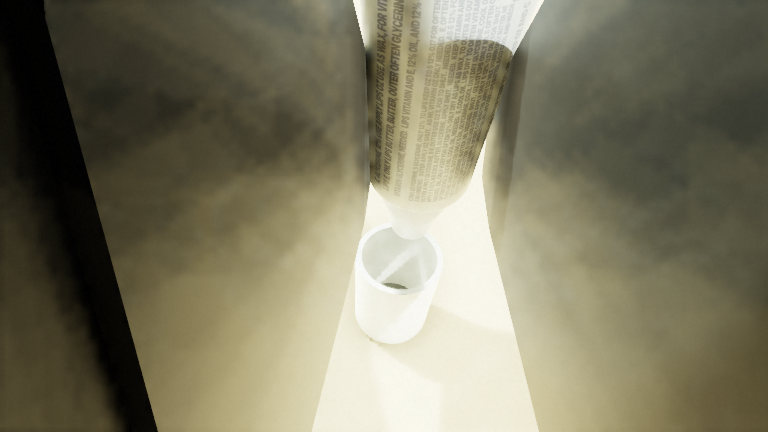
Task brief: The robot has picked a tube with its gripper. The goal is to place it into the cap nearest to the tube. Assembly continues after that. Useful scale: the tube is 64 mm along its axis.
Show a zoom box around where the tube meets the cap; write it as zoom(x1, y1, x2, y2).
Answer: zoom(270, 70, 590, 390)
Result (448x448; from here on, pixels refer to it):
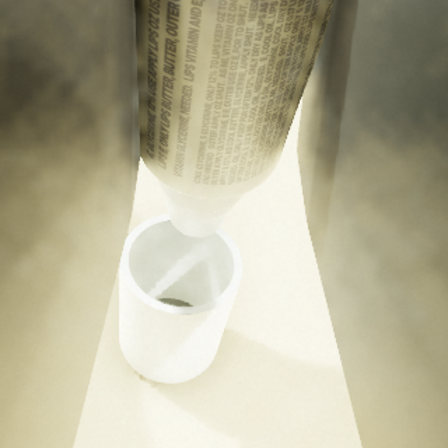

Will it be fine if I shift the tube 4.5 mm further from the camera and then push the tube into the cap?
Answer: Not yet. That move goes the wrong way. Tilt the tube's top 7° further from the camera, pivoting on its lower end. Shift the tube 4.5 mm nearer to the camera. Then guide it straight in.

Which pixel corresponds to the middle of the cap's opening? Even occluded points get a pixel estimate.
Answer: (181, 261)

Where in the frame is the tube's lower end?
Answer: (196, 215)

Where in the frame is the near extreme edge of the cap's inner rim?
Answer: (173, 305)

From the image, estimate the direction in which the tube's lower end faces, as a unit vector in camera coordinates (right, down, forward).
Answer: [-0.06, 0.53, 0.85]

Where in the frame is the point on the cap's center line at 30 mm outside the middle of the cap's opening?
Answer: (214, 82)

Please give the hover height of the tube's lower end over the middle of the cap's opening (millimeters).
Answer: 3.8

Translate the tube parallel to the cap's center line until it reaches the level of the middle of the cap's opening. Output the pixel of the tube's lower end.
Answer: (192, 233)
